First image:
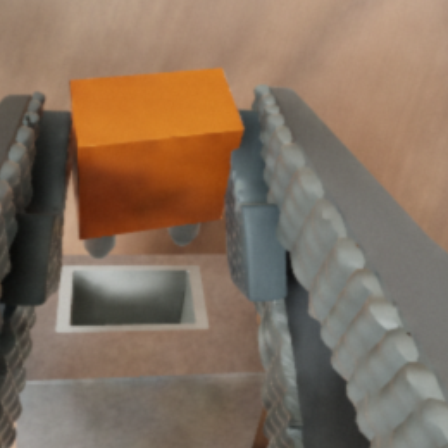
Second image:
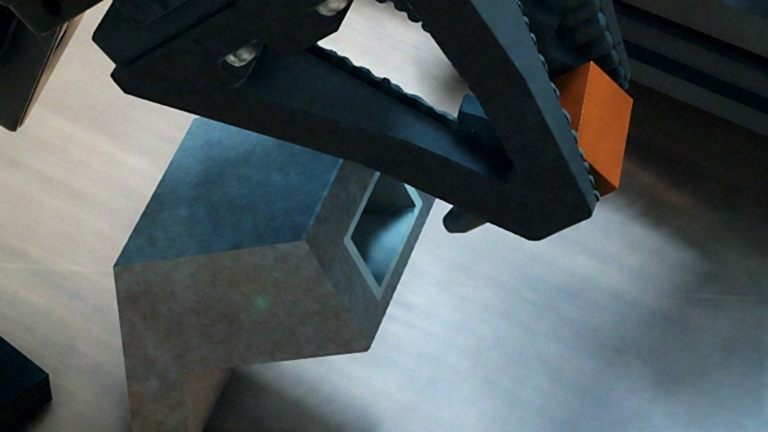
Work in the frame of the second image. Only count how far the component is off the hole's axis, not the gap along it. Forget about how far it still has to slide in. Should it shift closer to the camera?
No
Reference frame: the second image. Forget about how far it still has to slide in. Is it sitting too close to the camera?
Yes
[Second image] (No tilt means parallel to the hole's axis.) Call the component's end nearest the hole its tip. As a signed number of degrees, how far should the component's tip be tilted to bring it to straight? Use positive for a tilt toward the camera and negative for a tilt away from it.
+8°
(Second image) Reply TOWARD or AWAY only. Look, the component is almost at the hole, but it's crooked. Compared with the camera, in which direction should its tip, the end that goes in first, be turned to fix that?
TOWARD
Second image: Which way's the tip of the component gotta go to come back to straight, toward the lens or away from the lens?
Toward
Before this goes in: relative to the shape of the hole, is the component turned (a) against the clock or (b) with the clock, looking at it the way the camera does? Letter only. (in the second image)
a
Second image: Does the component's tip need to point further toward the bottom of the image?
No
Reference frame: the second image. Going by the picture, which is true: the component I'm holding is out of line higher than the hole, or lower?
higher
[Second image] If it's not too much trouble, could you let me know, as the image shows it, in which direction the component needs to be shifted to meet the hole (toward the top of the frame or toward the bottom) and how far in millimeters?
Toward the bottom of the frame, 3 mm
